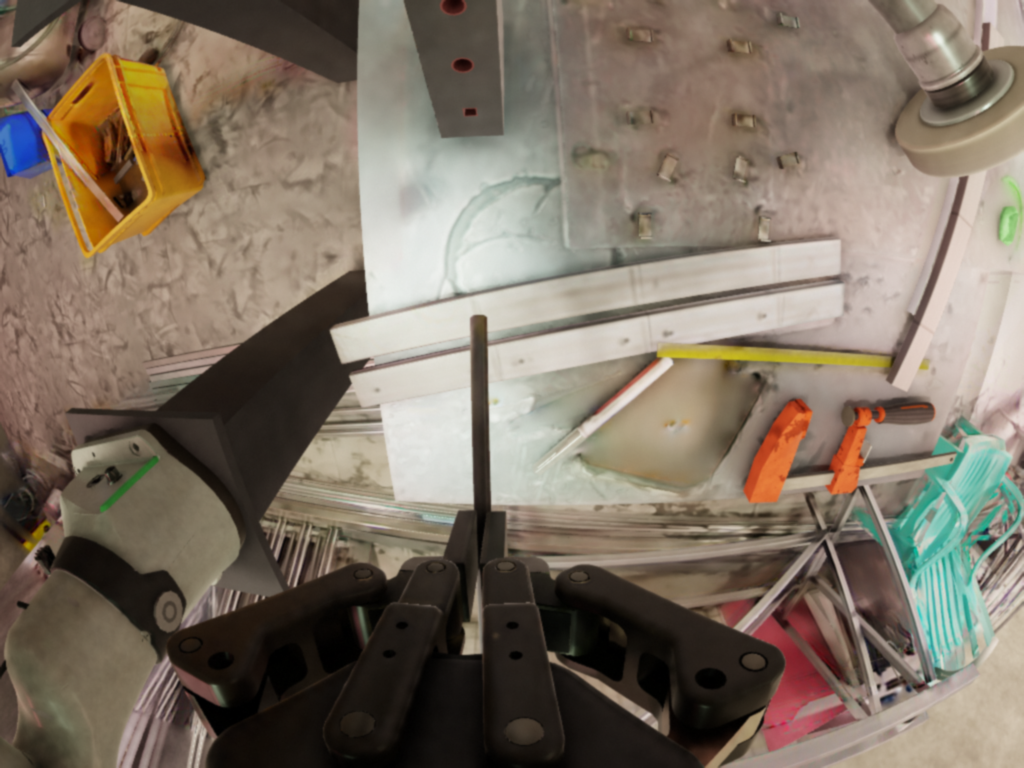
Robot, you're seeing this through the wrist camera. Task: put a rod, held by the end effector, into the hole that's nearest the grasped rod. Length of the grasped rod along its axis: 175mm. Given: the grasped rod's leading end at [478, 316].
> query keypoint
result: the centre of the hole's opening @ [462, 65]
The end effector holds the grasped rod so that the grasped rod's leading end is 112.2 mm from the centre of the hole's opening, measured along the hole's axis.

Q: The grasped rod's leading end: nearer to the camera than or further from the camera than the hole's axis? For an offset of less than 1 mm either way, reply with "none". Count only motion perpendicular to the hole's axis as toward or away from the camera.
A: further
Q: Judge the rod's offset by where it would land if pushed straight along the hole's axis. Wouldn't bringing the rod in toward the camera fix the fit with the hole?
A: Yes
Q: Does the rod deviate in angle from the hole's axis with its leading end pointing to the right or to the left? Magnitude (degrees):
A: left, 1°
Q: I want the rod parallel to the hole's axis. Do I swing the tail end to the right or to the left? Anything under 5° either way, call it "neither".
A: neither
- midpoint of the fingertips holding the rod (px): [484, 536]
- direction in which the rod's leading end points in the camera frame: [-0.02, -1.00, 0.05]
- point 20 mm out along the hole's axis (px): [460, 98]
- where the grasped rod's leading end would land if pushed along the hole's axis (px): [482, 70]
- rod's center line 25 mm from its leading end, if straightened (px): [478, 387]
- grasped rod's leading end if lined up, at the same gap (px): [453, 314]
